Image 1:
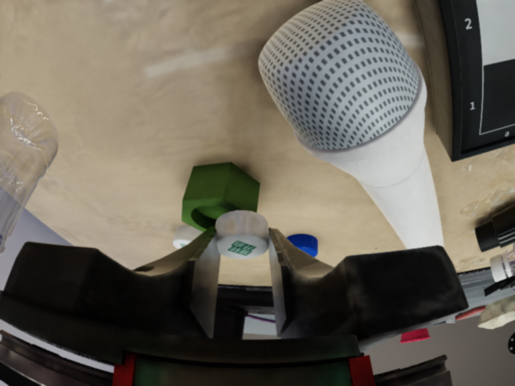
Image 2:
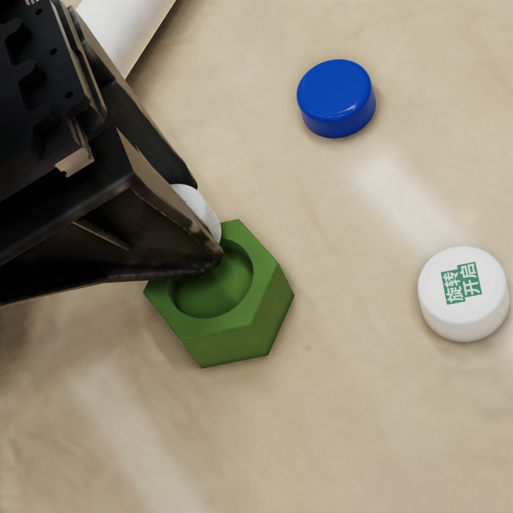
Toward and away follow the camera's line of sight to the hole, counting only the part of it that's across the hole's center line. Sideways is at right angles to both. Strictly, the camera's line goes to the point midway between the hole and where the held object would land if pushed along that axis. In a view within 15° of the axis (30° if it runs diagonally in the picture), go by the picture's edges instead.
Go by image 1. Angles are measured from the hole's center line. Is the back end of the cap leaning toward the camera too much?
Yes

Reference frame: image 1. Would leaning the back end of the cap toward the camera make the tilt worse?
Yes

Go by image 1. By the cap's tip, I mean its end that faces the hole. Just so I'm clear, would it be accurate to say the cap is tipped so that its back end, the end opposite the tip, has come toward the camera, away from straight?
Yes

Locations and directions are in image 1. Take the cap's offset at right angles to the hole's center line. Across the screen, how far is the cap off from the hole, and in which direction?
15.4 mm to the right

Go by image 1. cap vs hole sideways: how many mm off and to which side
15.4 mm, right

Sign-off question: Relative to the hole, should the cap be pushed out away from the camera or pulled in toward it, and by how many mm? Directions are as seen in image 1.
Out away from the camera, 6.3 mm

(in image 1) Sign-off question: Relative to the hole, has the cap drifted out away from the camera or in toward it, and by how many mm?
In toward the camera, 6.3 mm

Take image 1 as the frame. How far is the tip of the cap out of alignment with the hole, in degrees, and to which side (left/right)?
7 degrees, left

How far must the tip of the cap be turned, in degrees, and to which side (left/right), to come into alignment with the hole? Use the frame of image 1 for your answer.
7 degrees, right
